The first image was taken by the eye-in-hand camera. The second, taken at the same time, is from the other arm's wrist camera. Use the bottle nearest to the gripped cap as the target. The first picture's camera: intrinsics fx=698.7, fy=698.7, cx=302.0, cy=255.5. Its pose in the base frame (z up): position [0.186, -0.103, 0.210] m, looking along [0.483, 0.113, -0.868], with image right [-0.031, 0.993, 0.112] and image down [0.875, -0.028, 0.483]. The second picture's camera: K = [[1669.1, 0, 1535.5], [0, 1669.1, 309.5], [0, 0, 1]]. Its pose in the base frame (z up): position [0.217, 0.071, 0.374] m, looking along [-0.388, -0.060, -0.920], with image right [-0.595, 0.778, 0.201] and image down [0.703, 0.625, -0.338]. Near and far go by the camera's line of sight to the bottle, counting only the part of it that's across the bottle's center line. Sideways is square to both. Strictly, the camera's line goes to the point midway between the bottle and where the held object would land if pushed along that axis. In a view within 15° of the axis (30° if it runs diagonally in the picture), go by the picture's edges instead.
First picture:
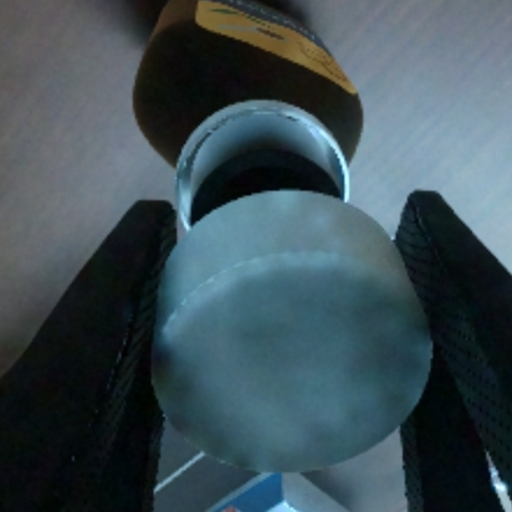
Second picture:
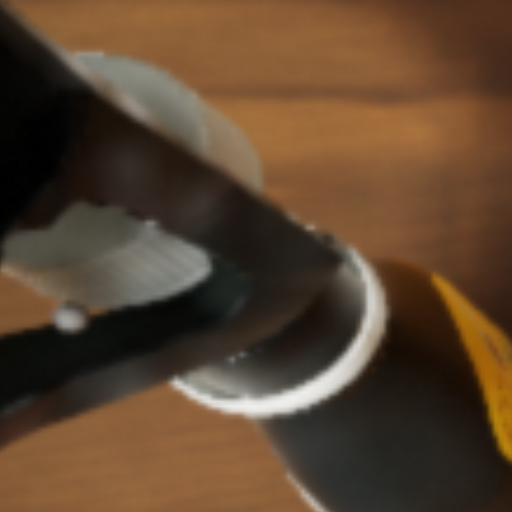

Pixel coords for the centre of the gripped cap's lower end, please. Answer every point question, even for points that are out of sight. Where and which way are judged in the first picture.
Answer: (284, 304)
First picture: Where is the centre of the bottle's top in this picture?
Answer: (268, 224)
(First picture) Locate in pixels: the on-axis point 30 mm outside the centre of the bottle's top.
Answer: (286, 336)
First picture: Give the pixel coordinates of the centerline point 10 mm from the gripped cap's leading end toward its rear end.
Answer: (291, 354)
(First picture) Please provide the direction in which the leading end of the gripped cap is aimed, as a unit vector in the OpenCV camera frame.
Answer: [-0.10, -0.49, 0.87]
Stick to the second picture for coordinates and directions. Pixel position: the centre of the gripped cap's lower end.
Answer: (131, 200)
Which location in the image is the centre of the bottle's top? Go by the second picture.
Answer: (220, 283)
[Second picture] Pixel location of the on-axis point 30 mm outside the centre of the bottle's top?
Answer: (99, 202)
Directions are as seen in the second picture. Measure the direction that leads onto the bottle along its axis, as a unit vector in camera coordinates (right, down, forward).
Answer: [-0.20, 0.34, 0.92]
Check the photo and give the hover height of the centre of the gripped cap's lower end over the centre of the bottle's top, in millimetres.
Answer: 26.6
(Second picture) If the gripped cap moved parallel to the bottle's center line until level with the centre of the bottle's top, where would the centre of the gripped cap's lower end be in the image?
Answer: (235, 272)
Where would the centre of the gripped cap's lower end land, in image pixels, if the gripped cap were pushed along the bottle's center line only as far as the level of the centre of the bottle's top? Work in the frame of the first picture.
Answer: (269, 211)
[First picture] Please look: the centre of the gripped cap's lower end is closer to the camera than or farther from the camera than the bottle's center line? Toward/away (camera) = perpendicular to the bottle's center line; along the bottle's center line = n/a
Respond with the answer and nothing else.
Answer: Closer
